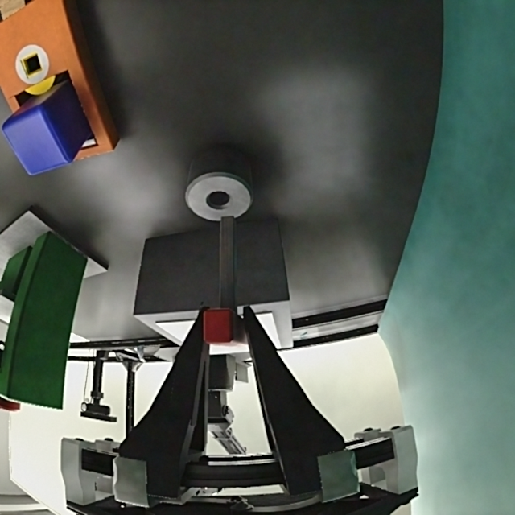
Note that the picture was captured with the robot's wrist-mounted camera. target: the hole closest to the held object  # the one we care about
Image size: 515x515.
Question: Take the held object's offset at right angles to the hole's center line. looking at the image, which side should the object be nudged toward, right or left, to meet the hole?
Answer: left
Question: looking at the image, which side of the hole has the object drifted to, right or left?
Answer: right
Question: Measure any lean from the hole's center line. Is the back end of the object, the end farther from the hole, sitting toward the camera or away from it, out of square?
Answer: Away from it
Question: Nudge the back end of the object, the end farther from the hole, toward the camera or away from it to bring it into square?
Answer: Toward the camera
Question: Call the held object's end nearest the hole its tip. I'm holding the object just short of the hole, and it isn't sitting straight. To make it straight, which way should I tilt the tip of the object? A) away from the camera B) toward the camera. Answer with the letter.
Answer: A
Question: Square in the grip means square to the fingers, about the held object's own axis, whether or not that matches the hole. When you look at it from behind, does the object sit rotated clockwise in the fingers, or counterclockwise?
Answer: counterclockwise
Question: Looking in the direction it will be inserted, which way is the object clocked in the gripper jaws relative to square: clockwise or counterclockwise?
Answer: Counterclockwise
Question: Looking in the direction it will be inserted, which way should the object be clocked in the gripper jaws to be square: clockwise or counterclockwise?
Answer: Clockwise
